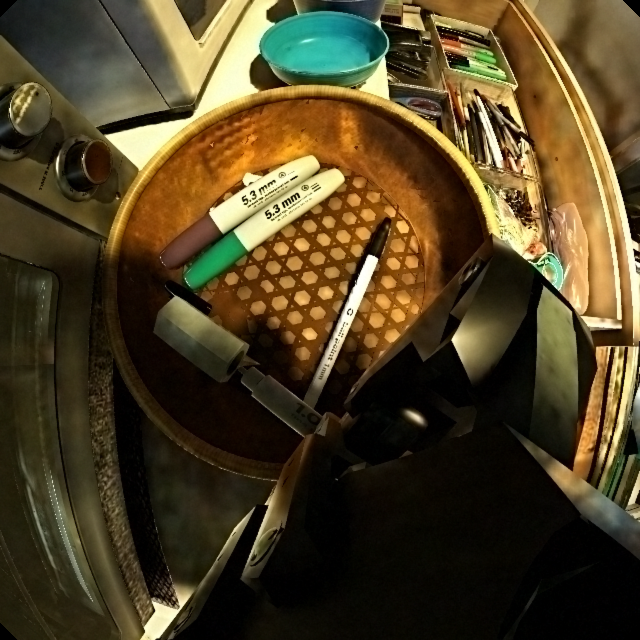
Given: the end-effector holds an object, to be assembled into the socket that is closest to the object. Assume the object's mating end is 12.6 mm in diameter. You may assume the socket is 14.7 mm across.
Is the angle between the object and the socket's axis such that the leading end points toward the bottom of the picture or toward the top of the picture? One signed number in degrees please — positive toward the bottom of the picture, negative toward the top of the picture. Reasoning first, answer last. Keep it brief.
Leading end at (239, 367)
30 mm back along its center line: (289, 409)
If it were straight, that would be at (294, 403)
The difference has a component of 7.7 px toward the bottom of the picture
At about 2.24 px/mm, that's 7.7 / 2.24 = 3.4 mm
Its rear end leans asin(3.4 / 30) = 7° that way, so its leading end points toward the top of the picture
So: -7
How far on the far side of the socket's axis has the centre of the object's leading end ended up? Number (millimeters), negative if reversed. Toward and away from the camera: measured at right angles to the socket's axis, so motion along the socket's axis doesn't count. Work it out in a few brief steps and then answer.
Leading end at (239, 367), socket at (235, 363)
Gap along the axis ≈ 3.0 mm
Pushed straight in, it lands at (233, 363)
Its miss has a component of 1.1 px nearer to the camera
Scale that way ≈ 0.49 px/mm
Offset = 1.1 / 0.49 = 2.2 mm
So: -2.2
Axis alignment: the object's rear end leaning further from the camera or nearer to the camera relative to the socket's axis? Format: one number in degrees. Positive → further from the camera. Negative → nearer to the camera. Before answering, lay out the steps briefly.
If it were straight, the object would be seen about 78° from end-on
It's seen about 71° from end-on
Its rear end leans 78 - 71 = 7° nearer to the camera, so its leading end points further from the camera
So: -7
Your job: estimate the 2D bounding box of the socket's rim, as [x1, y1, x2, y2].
[226, 350, 244, 376]
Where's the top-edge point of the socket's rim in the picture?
(244, 350)
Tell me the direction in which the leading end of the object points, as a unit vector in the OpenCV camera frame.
[-0.79, -0.58, 0.22]
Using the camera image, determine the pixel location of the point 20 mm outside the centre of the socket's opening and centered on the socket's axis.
(270, 387)
